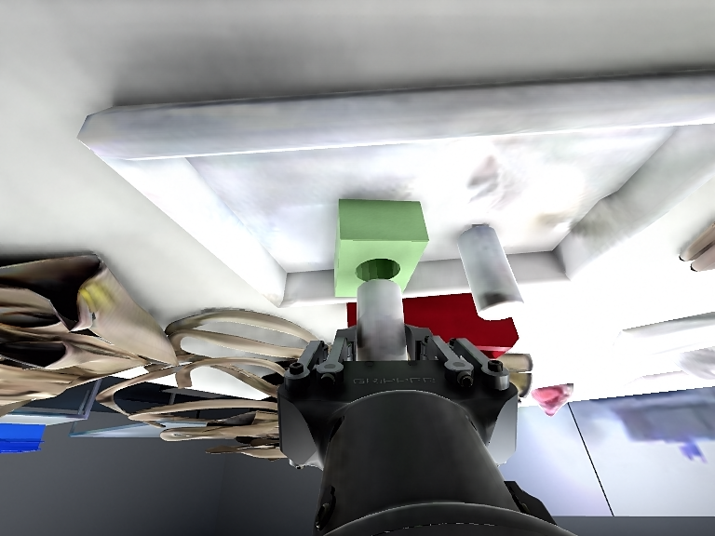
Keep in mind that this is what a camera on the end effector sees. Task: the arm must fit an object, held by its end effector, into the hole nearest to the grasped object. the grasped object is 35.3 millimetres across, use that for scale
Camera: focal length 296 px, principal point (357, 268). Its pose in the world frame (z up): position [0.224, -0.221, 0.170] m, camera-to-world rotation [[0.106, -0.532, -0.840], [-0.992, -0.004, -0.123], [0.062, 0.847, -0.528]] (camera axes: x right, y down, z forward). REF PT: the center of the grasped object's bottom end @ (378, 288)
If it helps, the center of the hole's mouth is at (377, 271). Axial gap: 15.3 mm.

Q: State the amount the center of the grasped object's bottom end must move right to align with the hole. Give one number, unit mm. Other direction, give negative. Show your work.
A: Leading end at (378, 288), hole at (377, 271)
Gap along the axis ≈ 15.3 mm
Pushed straight in, it lands at (376, 272)
Its miss has a component of 0.9 px left
Scale that way ≈ 1.19 px/mm
Offset = 0.9 / 1.19 = 0.8 mm
Answer: 0.8
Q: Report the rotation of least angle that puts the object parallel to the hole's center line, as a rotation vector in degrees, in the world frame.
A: [3, 1, 0]
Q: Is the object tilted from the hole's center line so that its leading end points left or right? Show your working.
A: Leading end at (378, 288)
50 mm back along its center line: (381, 349)
If it were straight, that would be at (385, 349)
The difference has a component of 3.9 px left
At about 1.38 px/mm, that's 3.9 / 1.38 = 2.8 mm
Its back end leans asin(2.8 / 50) = 3° that way, so its leading end points right
Answer: Right
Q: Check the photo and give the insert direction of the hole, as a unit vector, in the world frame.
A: [0.00, 0.00, -1.00]
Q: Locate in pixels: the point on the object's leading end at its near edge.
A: (377, 277)
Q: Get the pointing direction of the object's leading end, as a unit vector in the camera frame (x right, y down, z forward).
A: [-0.01, -0.85, 0.53]
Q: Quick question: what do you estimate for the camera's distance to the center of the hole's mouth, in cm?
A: 24.8 cm
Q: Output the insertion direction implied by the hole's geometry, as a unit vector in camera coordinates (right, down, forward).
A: [-0.06, -0.85, 0.53]
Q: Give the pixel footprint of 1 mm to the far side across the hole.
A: 0.6
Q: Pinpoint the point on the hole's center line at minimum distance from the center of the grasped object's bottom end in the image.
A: (379, 287)
